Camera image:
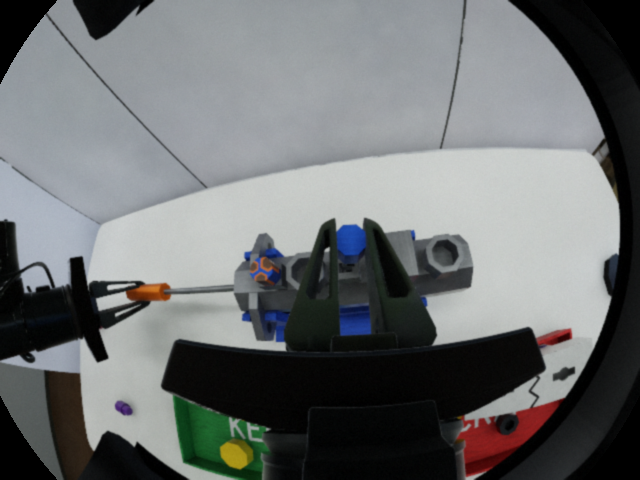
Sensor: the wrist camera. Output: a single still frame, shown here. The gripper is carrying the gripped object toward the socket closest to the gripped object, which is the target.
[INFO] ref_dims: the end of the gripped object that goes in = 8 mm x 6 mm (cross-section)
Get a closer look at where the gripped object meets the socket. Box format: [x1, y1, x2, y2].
[300, 210, 400, 310]
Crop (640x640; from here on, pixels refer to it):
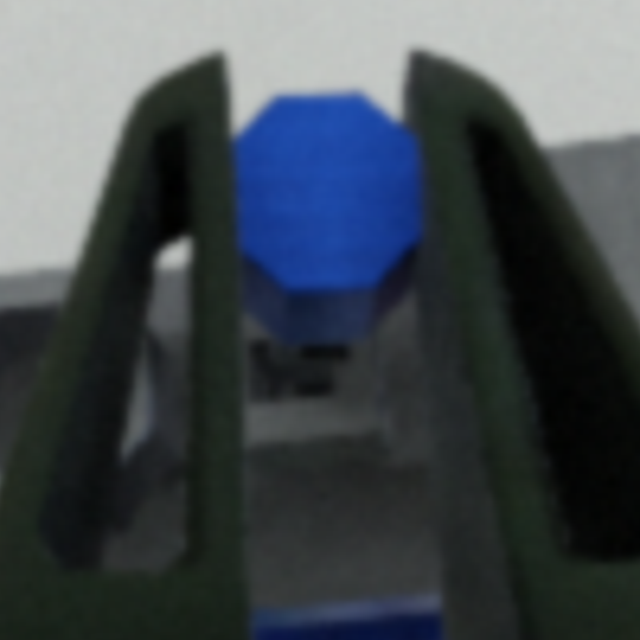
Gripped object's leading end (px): [309, 334]
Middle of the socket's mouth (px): [290, 367]
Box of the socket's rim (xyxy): [245, 331, 335, 404]
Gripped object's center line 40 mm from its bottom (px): [323, 198]
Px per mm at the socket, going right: 9.8
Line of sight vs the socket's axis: 17°
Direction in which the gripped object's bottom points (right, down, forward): [0.08, 0.35, 0.93]
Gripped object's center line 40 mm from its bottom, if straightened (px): [254, 186]
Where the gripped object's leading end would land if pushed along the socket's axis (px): [312, 343]

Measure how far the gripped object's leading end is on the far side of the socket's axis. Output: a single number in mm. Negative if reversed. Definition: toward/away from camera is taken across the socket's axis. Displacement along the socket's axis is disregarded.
1.6

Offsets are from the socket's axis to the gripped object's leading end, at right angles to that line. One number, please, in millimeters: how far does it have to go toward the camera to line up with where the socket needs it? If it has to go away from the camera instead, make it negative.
+1.6 mm

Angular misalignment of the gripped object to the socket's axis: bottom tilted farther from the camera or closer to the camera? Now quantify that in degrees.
Farther, 4°

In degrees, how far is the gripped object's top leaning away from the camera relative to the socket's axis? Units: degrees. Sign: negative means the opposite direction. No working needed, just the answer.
-4

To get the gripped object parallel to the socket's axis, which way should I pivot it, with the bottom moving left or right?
Right

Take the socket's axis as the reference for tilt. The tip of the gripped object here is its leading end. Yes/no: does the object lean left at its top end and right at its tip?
no

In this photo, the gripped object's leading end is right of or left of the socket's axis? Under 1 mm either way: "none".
Right

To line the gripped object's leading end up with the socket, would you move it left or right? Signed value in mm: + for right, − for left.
-3.0
